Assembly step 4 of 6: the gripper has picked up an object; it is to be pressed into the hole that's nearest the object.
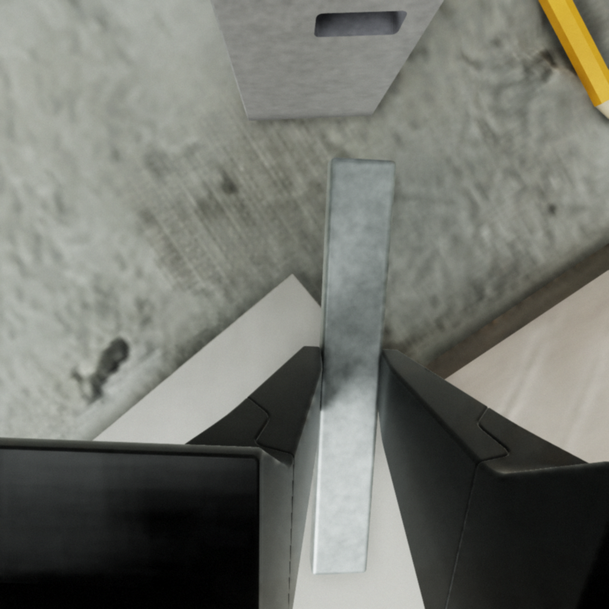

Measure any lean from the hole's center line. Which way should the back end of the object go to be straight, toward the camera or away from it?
Toward the camera, by 4°.

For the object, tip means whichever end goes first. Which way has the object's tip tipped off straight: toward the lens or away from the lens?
Toward the lens, by 4°.

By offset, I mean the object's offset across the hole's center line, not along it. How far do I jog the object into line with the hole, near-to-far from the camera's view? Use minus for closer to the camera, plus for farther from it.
+2.2 mm

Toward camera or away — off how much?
2.2 mm toward the camera.

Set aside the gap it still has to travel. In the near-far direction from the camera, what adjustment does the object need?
Move it farther from the camera.

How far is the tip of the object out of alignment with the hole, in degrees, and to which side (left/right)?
5 degrees, right

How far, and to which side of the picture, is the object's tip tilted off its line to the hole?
5° to the right
